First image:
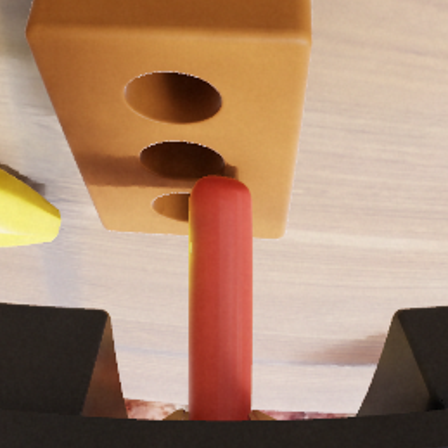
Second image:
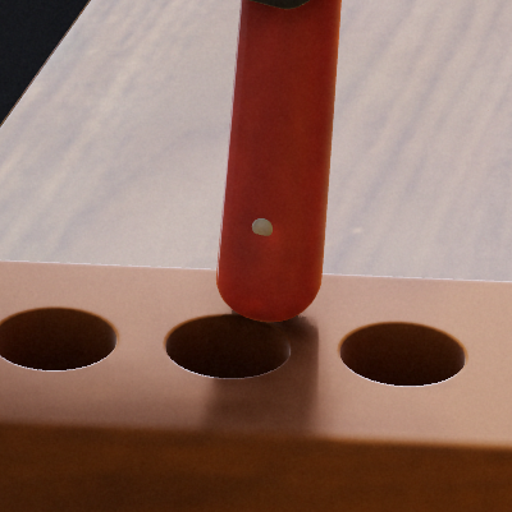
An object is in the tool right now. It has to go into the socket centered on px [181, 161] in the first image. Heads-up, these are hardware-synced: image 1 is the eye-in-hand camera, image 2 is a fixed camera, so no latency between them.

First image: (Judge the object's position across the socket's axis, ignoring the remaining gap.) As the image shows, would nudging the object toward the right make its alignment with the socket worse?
Yes
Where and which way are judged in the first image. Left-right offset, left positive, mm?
-9.6 mm
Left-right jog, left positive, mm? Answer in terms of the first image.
9.6 mm
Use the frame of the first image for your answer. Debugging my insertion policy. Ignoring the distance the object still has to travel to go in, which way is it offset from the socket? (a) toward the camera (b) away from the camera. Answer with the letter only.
b
